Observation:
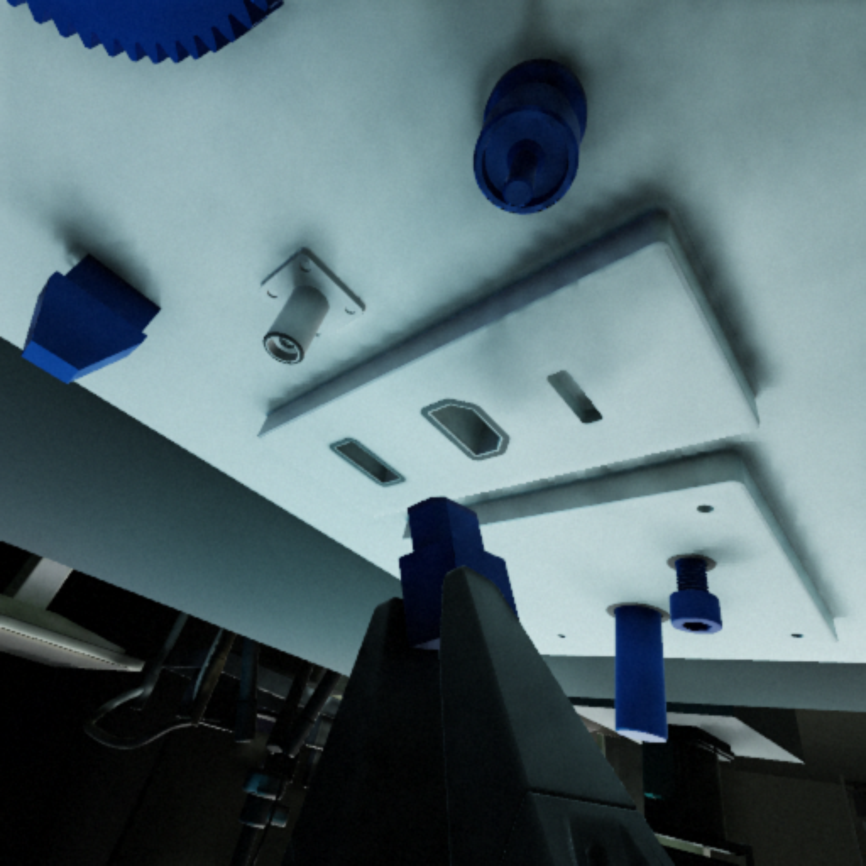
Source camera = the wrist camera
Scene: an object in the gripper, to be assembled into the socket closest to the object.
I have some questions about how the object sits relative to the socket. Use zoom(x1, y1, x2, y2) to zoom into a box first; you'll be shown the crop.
zoom(290, 340, 580, 630)
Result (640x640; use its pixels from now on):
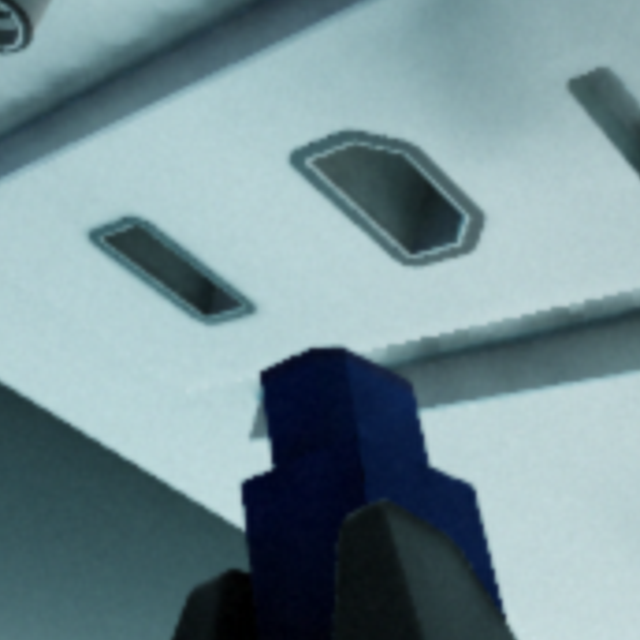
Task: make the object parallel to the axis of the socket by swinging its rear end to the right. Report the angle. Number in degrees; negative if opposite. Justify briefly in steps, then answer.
Leading end at [344, 380]
10 mm back along its center line: [362, 481]
If it were straight, that would be at [321, 477]
The difference has a component of 40.7 px to the right
At about 11.11 px/mm, that's 40.7 / 11.11 = 3.7 mm
Its rear end leans asin(3.7 / 10) = 22° that way, so its leading end points to the left
Answer: -22
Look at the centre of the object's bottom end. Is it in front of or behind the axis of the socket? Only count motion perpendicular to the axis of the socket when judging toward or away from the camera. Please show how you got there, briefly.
Leading end at [344, 380], socket at [396, 199]
Gap along the axis ≈ 23.5 mm
Pushed straight in, it lands at [387, 188]
Its miss has a component of 8.1 px toward the viewer
Scale that way ≈ 5.59 px/mm
Offset = 8.1 / 5.59 = 1.4 mm
Answer: in front
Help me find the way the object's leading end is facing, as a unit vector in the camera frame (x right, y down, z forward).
[-0.15, -0.82, 0.55]
